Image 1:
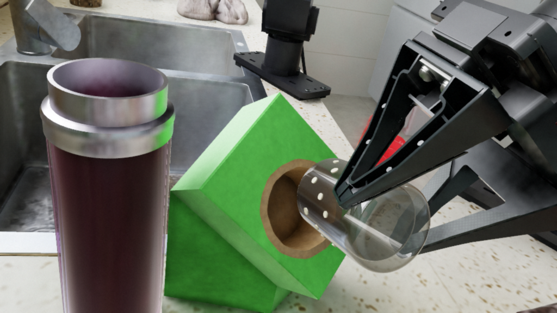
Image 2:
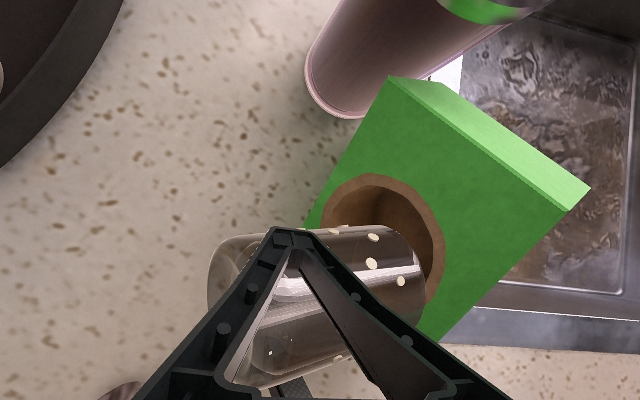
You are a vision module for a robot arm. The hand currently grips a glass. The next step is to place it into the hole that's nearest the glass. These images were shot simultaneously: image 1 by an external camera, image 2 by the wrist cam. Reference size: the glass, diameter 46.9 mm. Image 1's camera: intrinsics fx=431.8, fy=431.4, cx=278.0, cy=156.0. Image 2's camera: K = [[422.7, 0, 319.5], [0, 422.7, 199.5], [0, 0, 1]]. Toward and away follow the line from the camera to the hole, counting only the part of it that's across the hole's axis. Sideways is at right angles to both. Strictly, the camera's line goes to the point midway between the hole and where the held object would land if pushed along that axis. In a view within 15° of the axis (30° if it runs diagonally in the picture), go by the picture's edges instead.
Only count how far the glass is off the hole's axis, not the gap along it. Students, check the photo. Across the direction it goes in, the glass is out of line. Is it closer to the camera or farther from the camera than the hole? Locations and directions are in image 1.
Farther
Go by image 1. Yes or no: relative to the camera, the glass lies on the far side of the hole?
Yes
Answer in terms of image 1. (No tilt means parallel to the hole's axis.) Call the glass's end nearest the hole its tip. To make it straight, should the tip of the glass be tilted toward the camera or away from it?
The tip should be tilted 5° toward the camera.
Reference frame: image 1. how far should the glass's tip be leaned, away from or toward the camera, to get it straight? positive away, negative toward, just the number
-5°
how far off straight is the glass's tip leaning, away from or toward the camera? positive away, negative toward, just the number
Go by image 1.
+5°
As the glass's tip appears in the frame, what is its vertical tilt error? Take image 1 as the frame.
Tip tilted up
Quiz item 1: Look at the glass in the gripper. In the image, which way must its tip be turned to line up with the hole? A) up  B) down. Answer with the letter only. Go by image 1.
B
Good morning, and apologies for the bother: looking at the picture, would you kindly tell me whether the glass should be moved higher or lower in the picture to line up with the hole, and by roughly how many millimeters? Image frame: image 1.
Lower, by 9.7 mm
